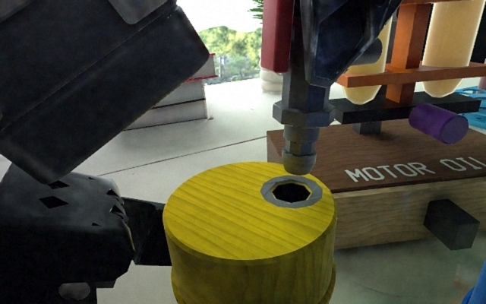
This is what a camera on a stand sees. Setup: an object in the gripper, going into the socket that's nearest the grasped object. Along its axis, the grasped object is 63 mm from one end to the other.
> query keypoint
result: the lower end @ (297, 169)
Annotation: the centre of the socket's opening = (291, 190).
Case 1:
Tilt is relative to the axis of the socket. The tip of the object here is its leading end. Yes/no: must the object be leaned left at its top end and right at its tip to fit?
yes
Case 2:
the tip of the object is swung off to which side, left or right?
left
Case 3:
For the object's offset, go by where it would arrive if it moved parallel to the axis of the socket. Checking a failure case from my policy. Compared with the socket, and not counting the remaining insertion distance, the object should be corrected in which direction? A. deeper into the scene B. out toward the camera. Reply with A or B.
B
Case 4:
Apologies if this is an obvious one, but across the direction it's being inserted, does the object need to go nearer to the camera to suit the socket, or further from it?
nearer
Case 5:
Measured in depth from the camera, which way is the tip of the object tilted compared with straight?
Toward the camera
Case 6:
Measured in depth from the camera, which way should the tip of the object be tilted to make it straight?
Away from the camera
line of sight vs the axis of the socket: 58°
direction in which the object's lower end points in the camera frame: [-0.02, 0.92, 0.39]
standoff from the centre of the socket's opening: 6.9 mm
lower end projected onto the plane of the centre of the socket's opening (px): (296, 186)
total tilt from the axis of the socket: 5°
